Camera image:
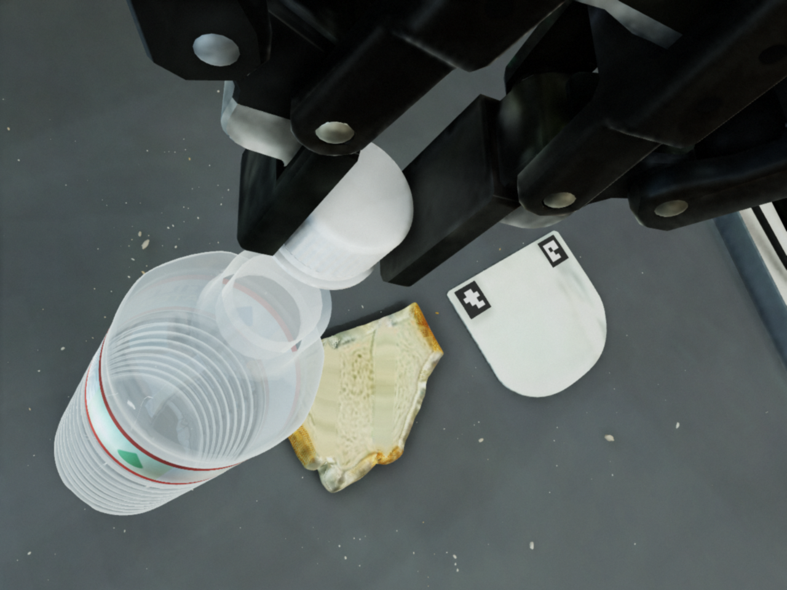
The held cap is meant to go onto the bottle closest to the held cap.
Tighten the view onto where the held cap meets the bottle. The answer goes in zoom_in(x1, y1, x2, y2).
zoom_in(110, 100, 400, 390)
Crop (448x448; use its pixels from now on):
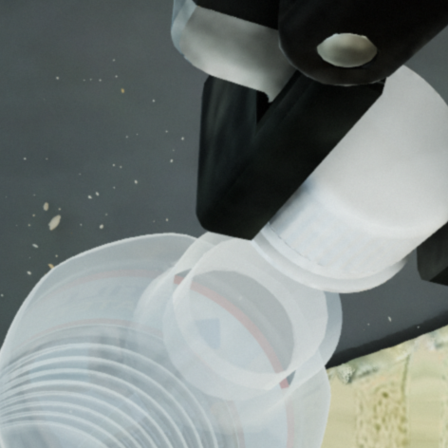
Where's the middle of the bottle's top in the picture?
(260, 304)
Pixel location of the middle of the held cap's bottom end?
(324, 197)
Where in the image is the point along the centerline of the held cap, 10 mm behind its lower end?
(358, 162)
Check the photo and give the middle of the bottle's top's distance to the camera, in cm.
16.9 cm
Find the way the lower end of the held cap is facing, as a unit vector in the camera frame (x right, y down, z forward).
[-0.50, 0.36, 0.79]
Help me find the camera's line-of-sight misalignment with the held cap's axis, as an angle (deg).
37
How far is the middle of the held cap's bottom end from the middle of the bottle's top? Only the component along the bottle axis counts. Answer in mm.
27.8 mm
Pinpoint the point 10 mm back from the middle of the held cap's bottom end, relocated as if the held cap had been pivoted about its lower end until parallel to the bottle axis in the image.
(356, 162)
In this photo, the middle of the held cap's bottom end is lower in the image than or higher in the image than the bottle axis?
Higher
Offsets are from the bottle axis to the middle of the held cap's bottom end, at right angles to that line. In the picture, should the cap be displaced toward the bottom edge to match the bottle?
Yes
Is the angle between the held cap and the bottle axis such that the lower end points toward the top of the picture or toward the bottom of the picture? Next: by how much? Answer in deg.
1° down
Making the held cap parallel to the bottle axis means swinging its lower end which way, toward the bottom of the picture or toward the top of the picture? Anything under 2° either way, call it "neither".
neither
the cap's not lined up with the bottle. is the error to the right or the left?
to the left
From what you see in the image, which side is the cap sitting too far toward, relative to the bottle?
The left
